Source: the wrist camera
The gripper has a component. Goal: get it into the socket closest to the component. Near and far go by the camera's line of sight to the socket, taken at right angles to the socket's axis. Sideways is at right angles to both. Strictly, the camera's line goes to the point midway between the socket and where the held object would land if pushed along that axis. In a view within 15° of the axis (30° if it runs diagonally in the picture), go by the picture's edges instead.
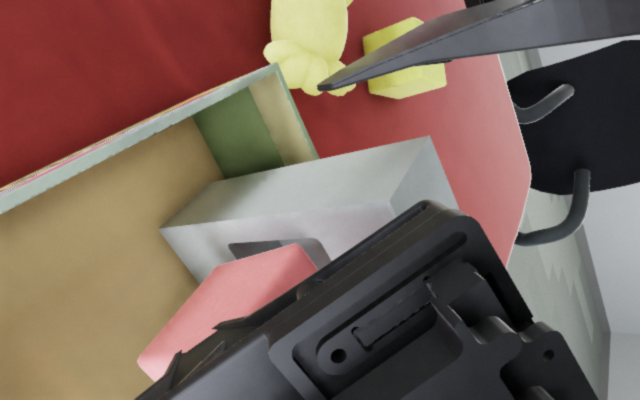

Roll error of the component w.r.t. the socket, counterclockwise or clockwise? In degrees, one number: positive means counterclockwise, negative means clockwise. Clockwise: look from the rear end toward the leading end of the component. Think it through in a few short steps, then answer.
Across its leading end, its midline runs from [254, 253] to [326, 342]
Matched to the socket, that would run from [260, 252] to [319, 342]
So it's rolled about 8° counterclockwise
Answer: 8

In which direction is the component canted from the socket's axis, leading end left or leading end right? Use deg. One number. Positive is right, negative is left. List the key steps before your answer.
Leading end at [291, 299]
10 mm back along its center line: [282, 315]
If it were straight, that would be at [281, 315]
The difference has a component of 0.8 px right
At about 2.14 px/mm, that's 0.8 / 2.14 = 0.4 mm
Its rear end leans asin(0.4 / 10) = 2° that way, so its leading end points left
Answer: -2

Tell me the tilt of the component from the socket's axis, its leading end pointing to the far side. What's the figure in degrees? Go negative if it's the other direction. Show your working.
Leading end at [291, 299]
10 mm back along its center line: [282, 315]
If it were straight, that would be at [281, 315]
The difference has a component of 0.6 px to the near side
At about 0.99 px/mm, that's 0.6 / 0.99 = 0.6 mm
Its rear end leans asin(0.6 / 10) = 3° that way, so its leading end points to the far side
Answer: 3

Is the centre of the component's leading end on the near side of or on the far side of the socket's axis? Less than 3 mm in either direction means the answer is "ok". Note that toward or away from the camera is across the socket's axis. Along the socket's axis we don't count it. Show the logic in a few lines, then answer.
Leading end at [291, 299], socket at [298, 289]
Gap along the axis ≈ 7.4 mm
Pushed straight in, it lands at [299, 288]
Its miss has a component of 1.1 px to the near side
Scale that way ≈ 1.04 px/mm
Offset = 1.1 / 1.04 = 1.1 mm
Answer: ok

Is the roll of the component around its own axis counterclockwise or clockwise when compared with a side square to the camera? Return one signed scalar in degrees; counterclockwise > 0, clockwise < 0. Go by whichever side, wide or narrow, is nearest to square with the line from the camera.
-31
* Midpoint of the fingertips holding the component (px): [236, 378]
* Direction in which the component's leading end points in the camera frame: [0.42, -0.57, 0.70]
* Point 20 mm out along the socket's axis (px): [277, 320]
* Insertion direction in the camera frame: [0.47, -0.59, 0.66]
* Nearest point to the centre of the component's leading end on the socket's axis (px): [291, 300]
